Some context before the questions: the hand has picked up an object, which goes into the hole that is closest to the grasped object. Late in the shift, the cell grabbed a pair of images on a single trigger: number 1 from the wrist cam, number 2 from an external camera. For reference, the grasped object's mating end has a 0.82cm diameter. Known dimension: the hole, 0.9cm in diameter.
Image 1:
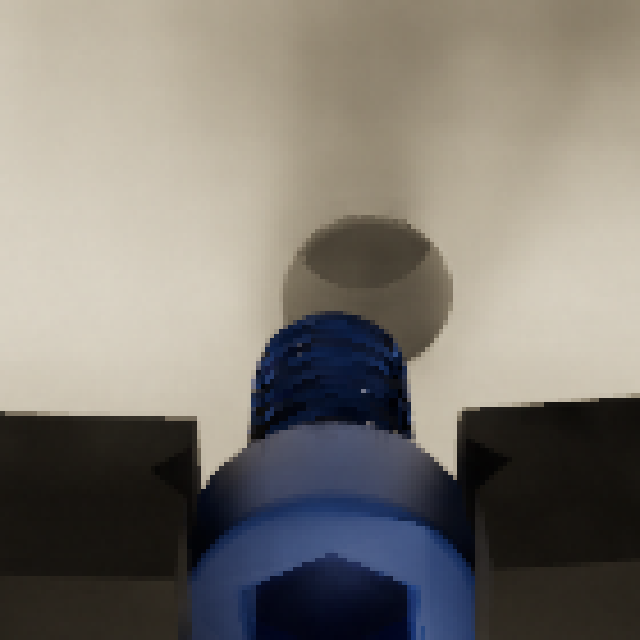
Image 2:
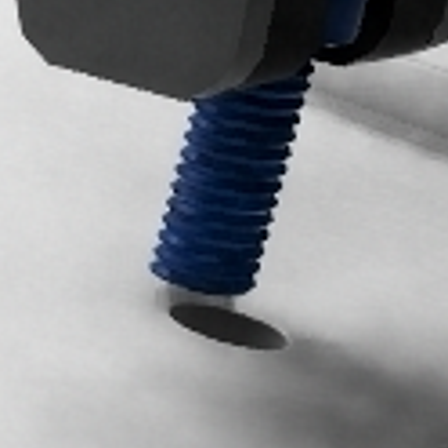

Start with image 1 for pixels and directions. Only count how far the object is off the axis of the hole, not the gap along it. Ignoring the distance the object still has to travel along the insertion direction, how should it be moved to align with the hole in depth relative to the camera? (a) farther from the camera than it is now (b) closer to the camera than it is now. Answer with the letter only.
b
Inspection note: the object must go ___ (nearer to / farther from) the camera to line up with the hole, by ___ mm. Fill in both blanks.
Nearer to, 4.1 mm
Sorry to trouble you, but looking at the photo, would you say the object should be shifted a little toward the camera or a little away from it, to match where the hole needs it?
toward
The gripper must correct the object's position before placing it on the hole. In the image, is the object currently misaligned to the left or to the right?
To the left
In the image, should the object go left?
No
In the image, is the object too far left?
Yes
